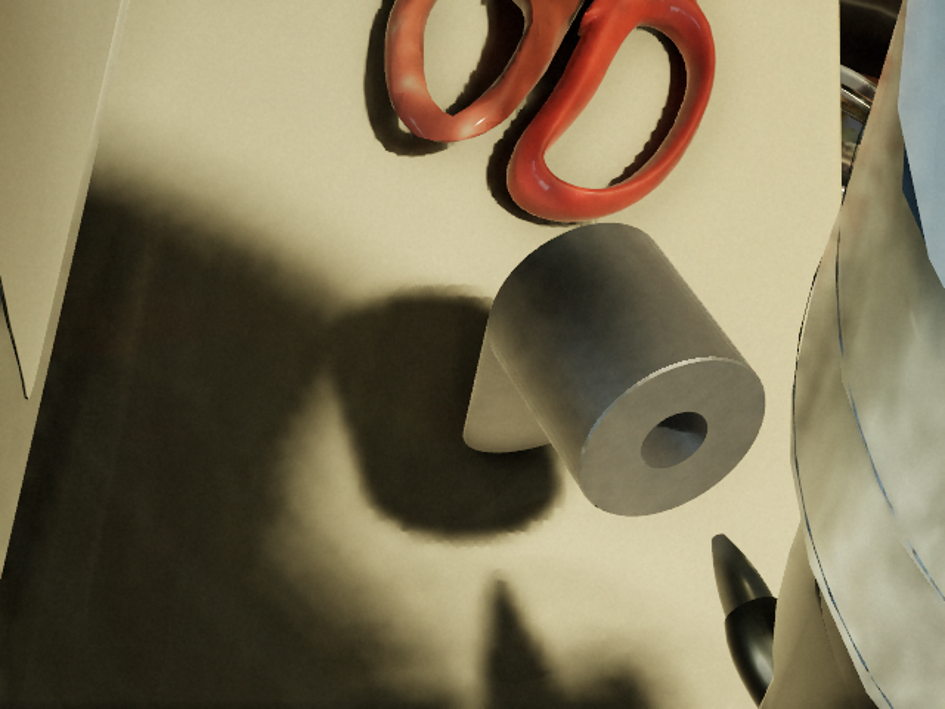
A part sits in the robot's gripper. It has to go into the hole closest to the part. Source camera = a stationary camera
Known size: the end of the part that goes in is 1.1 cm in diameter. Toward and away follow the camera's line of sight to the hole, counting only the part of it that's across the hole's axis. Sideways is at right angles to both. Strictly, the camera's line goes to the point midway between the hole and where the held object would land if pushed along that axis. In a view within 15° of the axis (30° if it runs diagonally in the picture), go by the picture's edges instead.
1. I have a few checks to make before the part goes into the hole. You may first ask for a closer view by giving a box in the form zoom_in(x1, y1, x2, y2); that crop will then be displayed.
zoom_in(560, 310, 940, 690)
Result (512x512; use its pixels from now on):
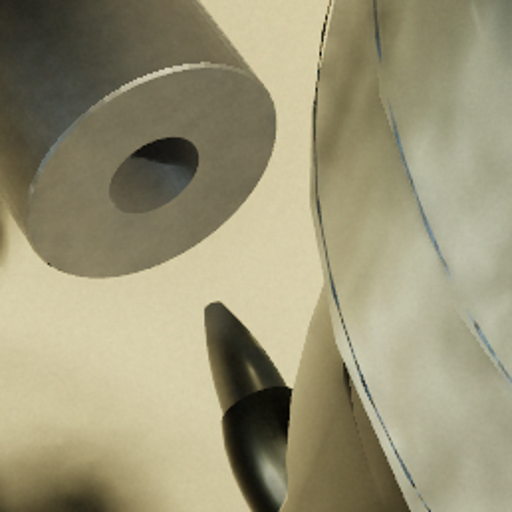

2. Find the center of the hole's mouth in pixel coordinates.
(154, 175)

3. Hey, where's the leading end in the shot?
(212, 305)

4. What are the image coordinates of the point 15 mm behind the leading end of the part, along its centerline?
(254, 399)

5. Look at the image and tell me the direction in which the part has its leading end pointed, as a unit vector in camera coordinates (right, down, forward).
[-0.30, -0.76, 0.57]

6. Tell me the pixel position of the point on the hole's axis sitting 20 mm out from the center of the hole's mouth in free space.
(224, 276)

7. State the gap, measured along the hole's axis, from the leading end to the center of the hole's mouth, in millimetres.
19.1

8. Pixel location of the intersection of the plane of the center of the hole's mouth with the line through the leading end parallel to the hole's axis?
(146, 209)

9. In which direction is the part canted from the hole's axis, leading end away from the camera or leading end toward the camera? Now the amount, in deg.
6° toward

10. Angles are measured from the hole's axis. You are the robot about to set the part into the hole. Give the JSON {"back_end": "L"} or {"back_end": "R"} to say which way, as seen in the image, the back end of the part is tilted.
{"back_end": "L"}

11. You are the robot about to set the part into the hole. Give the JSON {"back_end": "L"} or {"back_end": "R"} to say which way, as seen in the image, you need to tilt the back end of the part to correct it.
{"back_end": "R"}

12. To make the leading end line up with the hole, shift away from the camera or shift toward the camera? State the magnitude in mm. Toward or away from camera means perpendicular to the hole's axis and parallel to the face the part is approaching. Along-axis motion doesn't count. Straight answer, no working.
5.3 mm toward

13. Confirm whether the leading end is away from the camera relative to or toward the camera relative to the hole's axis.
away
